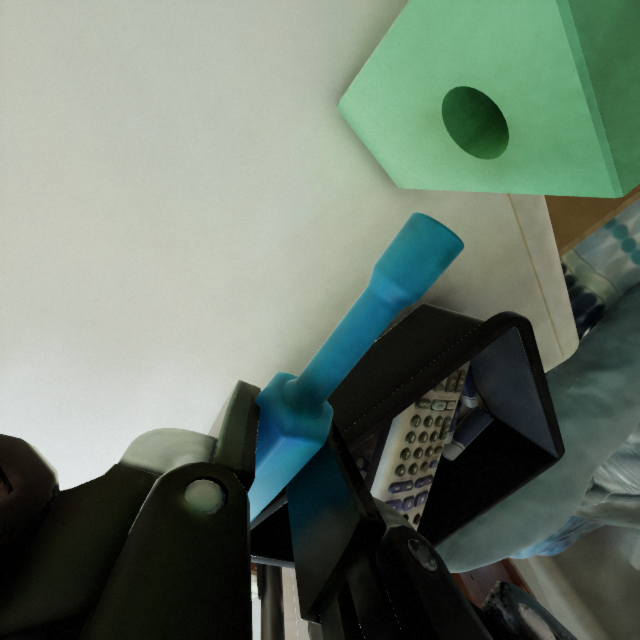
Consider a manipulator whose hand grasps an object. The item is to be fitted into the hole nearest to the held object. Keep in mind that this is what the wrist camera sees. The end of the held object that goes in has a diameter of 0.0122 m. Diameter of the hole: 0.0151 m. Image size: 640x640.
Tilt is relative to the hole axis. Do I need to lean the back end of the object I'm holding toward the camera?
Yes.

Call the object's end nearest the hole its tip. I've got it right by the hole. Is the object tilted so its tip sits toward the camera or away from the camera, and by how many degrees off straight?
Tip toward the camera, 3°

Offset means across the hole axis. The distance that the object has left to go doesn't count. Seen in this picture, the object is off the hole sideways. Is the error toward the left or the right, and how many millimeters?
Toward the right, 9 mm

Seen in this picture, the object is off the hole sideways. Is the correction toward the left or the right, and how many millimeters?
Toward the left, 9 mm

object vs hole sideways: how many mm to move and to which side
9 mm, left

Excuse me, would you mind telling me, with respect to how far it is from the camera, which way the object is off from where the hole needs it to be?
Too near the camera

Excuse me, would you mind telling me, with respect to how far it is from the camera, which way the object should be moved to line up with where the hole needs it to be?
Farther from the camera

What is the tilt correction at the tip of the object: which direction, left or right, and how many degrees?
Right, 8°

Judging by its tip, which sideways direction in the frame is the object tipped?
Left

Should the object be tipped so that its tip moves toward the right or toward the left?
Its tip should move toward the right.
